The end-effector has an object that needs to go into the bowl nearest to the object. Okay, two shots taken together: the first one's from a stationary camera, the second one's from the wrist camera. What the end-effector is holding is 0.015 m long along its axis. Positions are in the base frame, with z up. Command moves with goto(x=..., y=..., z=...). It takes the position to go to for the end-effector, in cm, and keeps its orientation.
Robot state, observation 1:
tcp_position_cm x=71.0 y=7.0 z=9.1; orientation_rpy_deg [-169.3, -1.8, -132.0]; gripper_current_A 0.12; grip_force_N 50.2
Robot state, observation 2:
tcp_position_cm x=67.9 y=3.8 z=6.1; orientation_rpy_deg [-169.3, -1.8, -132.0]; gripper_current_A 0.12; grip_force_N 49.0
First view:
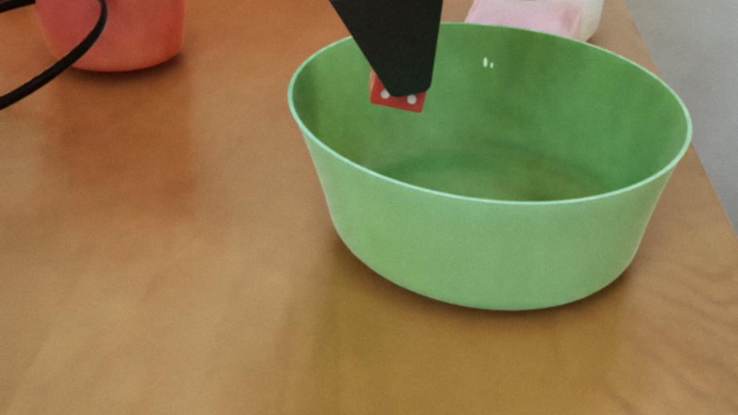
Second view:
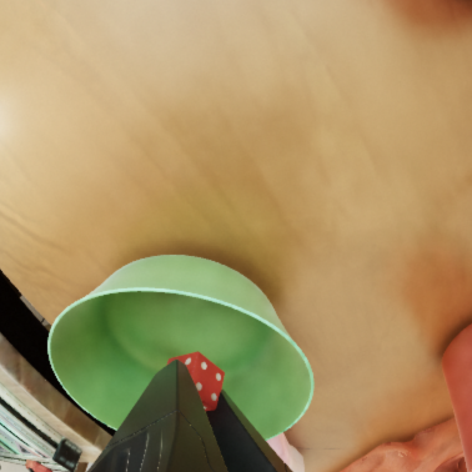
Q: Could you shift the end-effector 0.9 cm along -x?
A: goto(x=67.0, y=3.8, z=6.1)
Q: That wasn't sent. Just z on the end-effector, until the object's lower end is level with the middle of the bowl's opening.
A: goto(x=67.9, y=3.8, z=5.3)
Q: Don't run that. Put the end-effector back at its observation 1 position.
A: goto(x=71.0, y=7.0, z=9.1)
